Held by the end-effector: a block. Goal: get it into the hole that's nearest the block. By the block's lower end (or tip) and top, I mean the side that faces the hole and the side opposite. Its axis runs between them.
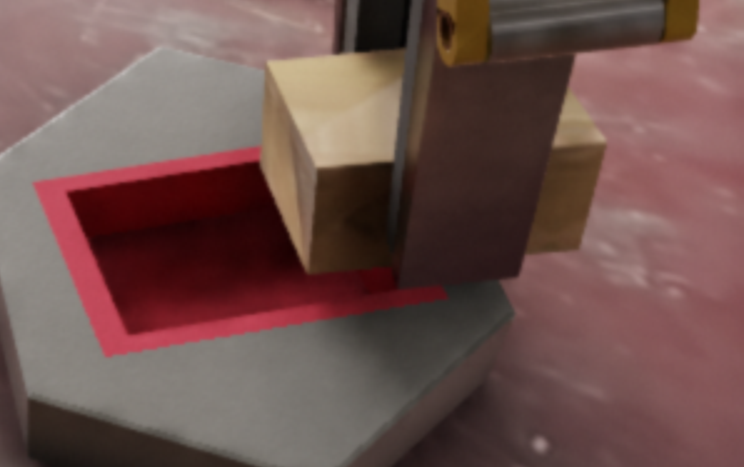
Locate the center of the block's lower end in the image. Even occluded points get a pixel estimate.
(412,207)

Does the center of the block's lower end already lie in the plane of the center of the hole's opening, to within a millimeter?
No

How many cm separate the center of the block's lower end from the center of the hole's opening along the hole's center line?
0.65 cm

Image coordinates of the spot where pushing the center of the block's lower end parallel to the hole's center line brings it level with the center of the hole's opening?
(406,227)

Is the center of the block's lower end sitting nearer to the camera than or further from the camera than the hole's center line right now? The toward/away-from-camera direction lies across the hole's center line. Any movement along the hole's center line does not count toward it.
Further

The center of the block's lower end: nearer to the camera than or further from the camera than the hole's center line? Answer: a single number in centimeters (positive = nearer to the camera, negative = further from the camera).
-1.32

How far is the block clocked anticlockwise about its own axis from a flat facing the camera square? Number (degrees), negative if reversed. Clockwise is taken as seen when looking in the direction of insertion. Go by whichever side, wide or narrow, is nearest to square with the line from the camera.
20

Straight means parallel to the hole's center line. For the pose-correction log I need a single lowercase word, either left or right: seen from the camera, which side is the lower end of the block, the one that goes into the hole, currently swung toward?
right

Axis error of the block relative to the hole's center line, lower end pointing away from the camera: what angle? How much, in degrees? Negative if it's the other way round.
-5

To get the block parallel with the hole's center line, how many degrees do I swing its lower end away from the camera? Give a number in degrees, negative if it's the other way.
5

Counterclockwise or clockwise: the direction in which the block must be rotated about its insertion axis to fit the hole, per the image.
counterclockwise
